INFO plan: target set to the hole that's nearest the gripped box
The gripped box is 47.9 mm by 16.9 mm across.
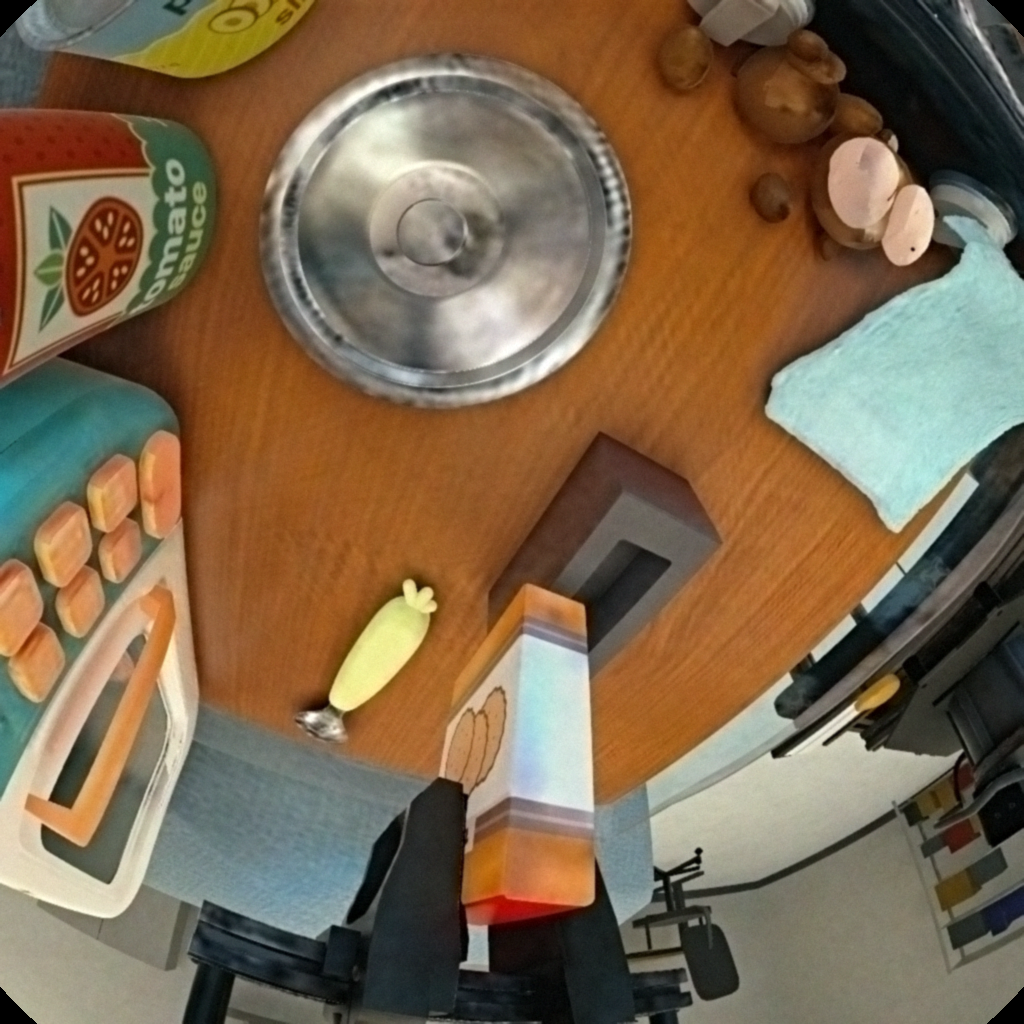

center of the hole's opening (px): (597, 609)
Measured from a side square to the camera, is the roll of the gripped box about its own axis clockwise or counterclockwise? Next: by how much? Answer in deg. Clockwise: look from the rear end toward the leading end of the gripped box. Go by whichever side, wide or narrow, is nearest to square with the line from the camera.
clockwise, 22.6°
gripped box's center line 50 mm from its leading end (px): (499, 819)
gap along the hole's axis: 13 mm
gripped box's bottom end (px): (514, 645)
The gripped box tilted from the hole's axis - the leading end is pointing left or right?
right
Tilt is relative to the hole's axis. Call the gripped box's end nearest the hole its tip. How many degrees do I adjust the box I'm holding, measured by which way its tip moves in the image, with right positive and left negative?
-4.4°
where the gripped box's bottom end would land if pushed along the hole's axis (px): (513, 613)
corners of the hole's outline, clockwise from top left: (621, 537), (673, 562), (577, 664), (527, 648)
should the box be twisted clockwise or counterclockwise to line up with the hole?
clockwise
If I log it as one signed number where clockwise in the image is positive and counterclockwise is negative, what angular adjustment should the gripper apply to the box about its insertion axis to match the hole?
2.8°
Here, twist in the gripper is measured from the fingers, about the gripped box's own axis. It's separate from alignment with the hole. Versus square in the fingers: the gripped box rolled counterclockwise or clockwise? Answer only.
counterclockwise
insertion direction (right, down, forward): [-0.01, -0.56, 0.83]
